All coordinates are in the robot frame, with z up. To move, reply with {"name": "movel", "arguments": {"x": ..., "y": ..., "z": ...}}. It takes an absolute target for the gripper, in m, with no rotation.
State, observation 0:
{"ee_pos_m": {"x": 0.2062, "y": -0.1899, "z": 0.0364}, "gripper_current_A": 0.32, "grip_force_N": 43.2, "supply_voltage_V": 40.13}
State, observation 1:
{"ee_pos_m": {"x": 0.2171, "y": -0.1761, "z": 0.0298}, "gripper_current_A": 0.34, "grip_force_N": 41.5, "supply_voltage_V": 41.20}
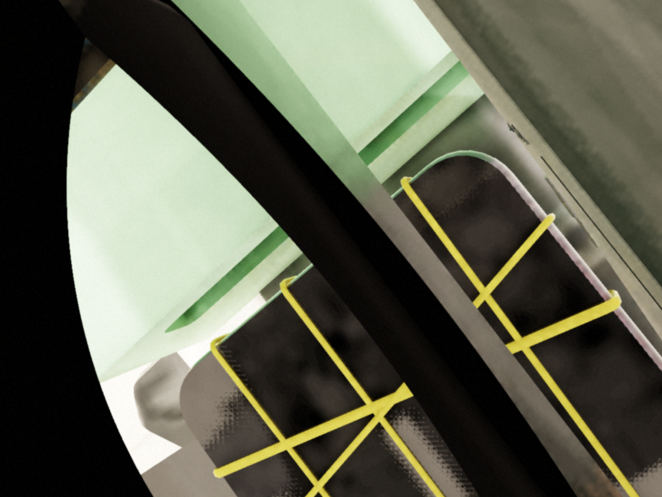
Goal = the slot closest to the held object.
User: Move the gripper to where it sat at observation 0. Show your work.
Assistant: Now at {"x": 0.2171, "y": -0.1761, "z": 0.0298}
Move by {"x": -0.0109, "y": -0.0138, "z": 0.0066}
x: 0.2171 - 0.0109 = 0.2062
y: -0.1761 - 0.0138 = -0.1899
z: 0.0298 + 0.0066 = 0.0364
=> {"name": "movel", "arguments": {"x": 0.2062, "y": -0.1899, "z": 0.0364}}

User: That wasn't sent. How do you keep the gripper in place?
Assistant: {"name": "movel", "arguments": {"x": 0.2171, "y": -0.1761, "z": 0.0298}}
